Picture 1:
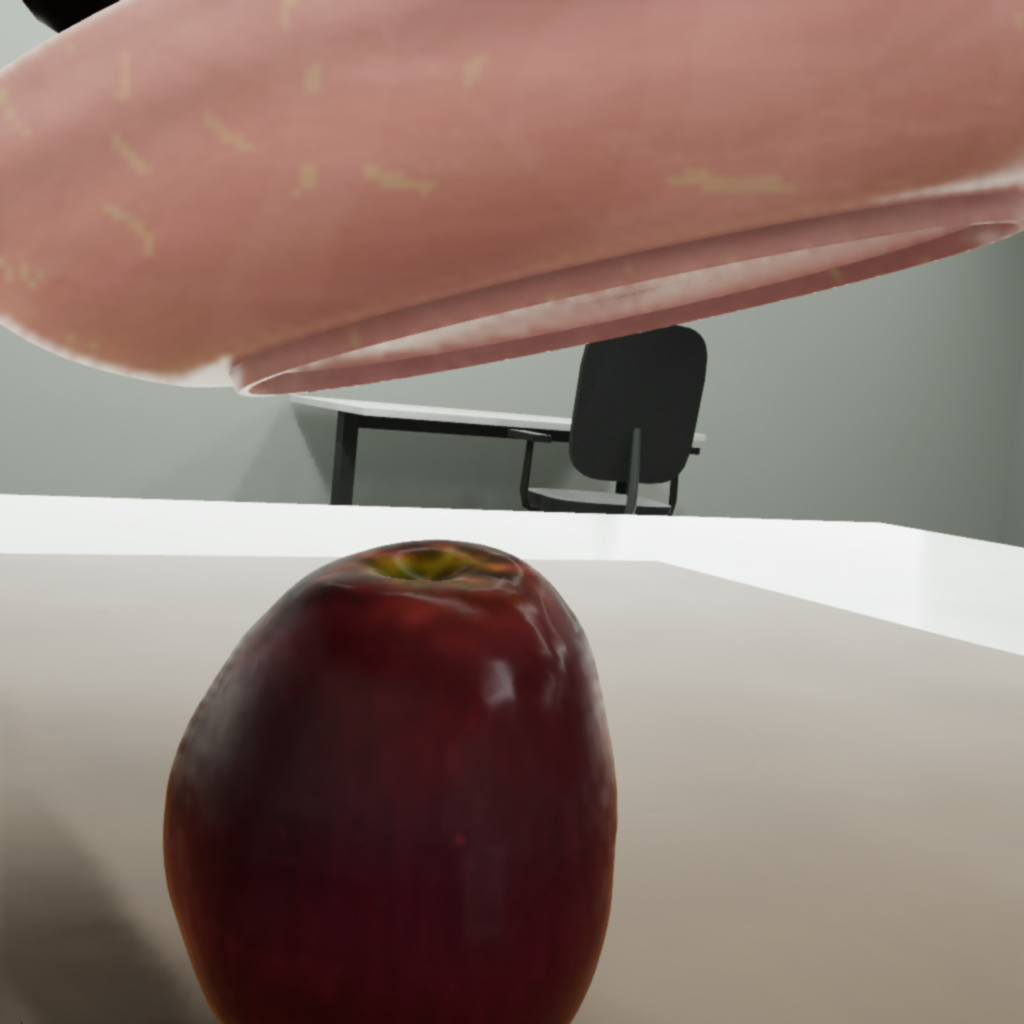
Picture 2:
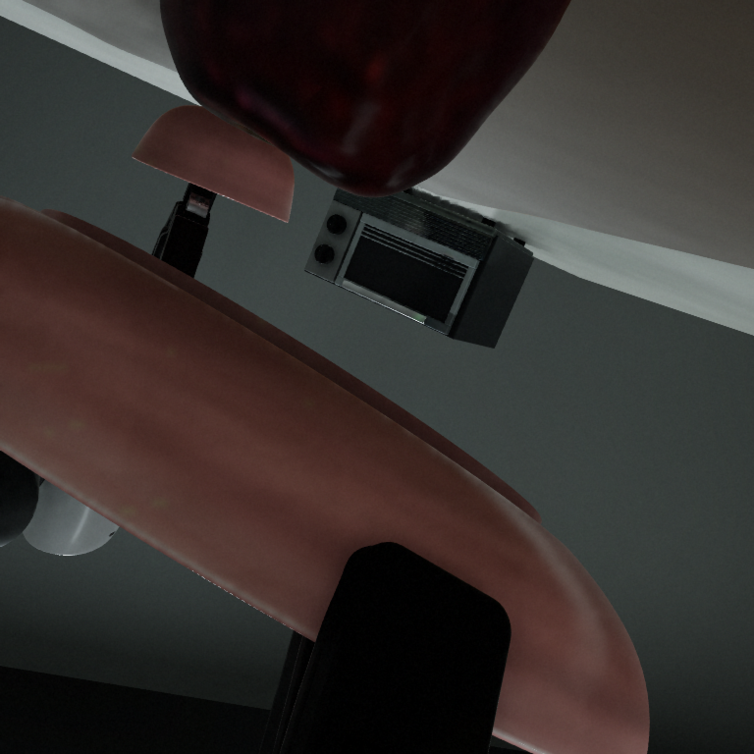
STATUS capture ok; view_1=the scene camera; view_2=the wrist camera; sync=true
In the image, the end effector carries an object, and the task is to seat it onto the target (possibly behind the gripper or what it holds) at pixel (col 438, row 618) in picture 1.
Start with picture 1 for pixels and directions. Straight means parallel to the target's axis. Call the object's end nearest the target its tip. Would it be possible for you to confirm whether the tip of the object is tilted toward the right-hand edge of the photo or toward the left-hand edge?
It is tilted toward the right-hand edge.
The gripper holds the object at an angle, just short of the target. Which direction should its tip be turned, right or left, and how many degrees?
Left, 17.3 degrees
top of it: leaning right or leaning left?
left
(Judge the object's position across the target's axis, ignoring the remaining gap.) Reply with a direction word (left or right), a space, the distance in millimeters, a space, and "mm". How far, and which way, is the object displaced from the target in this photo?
right 25 mm
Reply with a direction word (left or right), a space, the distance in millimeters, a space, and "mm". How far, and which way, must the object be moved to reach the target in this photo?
left 25 mm
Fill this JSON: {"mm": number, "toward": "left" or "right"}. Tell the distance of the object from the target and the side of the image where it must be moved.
{"mm": 25, "toward": "left"}
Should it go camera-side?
Yes.
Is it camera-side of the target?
No.
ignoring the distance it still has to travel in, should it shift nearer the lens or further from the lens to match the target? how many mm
nearer the lens, 1 mm
